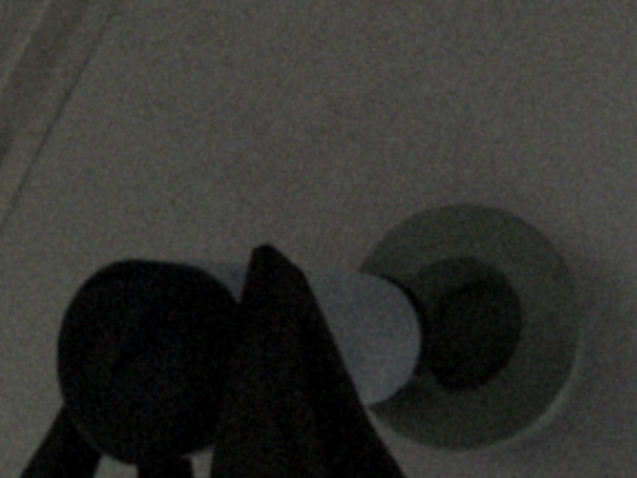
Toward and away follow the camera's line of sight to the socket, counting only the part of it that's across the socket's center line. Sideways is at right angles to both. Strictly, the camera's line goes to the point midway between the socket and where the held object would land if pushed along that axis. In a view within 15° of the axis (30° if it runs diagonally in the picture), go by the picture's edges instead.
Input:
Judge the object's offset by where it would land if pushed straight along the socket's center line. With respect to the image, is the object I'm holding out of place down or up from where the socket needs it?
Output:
down

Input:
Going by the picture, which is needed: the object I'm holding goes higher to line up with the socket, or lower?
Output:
higher

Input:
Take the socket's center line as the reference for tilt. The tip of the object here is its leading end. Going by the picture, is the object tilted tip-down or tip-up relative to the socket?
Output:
tip-up

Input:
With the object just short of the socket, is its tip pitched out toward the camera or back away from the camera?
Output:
Back away from the camera

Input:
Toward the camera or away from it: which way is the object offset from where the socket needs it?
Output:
Away

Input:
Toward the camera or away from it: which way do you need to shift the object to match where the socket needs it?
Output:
Toward
